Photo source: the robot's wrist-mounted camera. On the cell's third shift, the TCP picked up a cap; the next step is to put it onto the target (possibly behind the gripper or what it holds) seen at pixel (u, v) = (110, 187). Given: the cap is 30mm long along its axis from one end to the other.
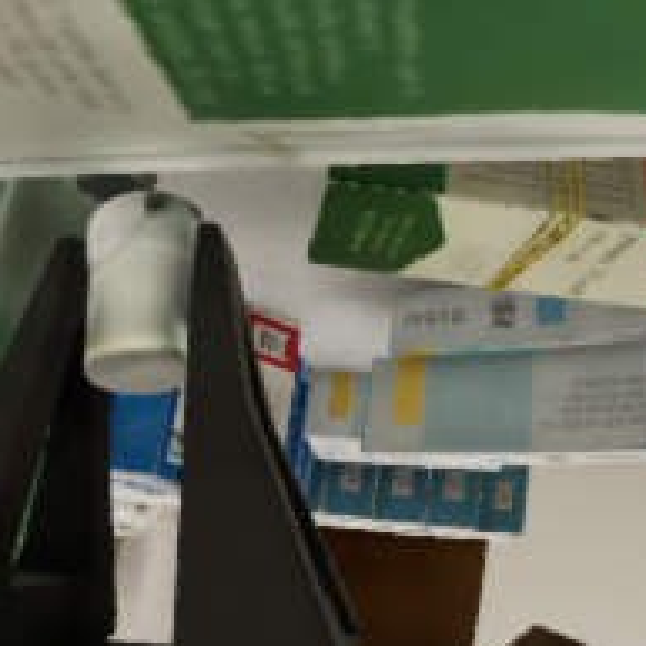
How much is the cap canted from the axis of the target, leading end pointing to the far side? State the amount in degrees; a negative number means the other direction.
12.8
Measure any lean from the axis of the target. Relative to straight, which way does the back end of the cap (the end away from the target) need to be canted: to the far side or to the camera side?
Far side
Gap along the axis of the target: 6 mm
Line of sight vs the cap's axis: 54.4 deg
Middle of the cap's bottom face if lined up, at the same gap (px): (103, 216)
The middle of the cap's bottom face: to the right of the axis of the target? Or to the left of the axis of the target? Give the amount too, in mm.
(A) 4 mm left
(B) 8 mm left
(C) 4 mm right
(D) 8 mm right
D
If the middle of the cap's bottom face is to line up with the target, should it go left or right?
Left
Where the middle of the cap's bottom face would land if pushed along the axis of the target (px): (153, 195)
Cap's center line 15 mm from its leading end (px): (142, 296)
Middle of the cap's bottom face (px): (146, 224)
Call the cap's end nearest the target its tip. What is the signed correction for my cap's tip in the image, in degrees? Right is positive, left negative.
6.5°
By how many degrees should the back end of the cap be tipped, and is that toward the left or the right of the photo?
6.5°, toward the left.
